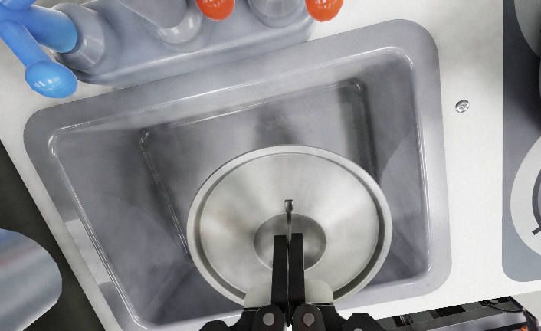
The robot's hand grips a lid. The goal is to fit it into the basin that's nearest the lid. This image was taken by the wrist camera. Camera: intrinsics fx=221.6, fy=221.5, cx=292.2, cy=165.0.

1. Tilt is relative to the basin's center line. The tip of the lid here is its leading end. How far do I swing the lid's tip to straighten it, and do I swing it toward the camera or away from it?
6°, away from the camera

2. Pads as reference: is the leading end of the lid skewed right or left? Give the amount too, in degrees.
0°

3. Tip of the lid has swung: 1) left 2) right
1

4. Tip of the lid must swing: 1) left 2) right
2

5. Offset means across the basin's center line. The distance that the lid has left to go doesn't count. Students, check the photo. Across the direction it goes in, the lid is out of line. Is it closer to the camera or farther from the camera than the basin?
Farther

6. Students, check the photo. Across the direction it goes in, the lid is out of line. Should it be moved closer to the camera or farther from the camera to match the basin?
Closer

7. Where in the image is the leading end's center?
[290, 234]

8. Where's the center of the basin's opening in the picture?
[252, 211]

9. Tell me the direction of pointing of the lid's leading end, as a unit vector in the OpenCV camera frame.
[-0.02, -0.35, 0.94]

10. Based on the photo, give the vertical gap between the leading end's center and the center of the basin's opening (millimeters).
11.0 mm

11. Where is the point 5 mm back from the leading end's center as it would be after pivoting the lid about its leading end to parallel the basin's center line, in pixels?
[290, 238]

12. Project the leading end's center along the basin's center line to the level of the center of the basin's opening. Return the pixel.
[290, 225]
